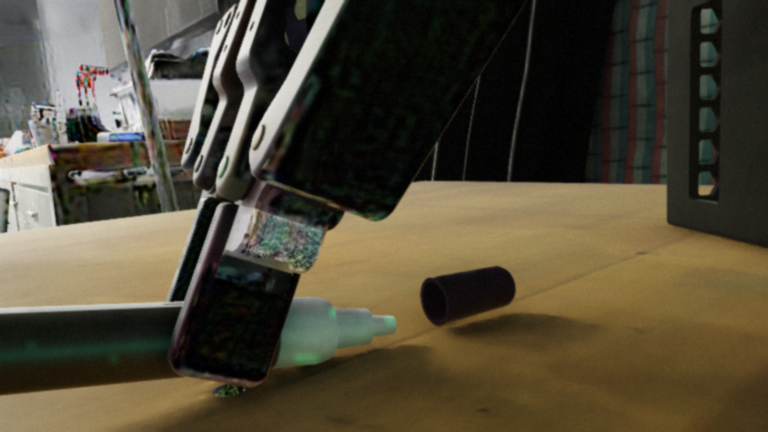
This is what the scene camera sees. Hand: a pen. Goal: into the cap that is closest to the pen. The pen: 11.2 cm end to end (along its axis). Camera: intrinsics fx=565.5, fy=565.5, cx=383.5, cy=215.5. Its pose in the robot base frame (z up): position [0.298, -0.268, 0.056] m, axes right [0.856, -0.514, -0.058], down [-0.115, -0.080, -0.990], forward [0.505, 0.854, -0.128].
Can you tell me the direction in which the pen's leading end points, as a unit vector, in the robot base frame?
[0.99, -0.03, -0.15]
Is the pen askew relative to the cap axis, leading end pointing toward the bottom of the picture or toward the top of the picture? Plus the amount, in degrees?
down, 9 deg
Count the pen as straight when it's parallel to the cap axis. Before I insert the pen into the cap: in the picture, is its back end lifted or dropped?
Lifted
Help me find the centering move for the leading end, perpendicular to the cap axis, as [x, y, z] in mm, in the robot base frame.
[0.0, 0.5, 3.6]
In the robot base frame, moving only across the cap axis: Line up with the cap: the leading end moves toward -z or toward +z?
+z
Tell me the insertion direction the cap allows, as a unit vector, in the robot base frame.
[1.00, 0.00, 0.00]
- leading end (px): (392, 324)
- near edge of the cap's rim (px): (445, 298)
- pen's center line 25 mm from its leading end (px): (309, 330)
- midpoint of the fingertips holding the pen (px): (208, 362)
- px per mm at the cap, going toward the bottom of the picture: 3.4
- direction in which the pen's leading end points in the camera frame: [0.87, 0.04, 0.49]
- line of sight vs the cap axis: 56 deg
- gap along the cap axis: 15.1 mm
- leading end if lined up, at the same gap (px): (390, 312)
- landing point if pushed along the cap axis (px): (435, 313)
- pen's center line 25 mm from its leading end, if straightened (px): (310, 345)
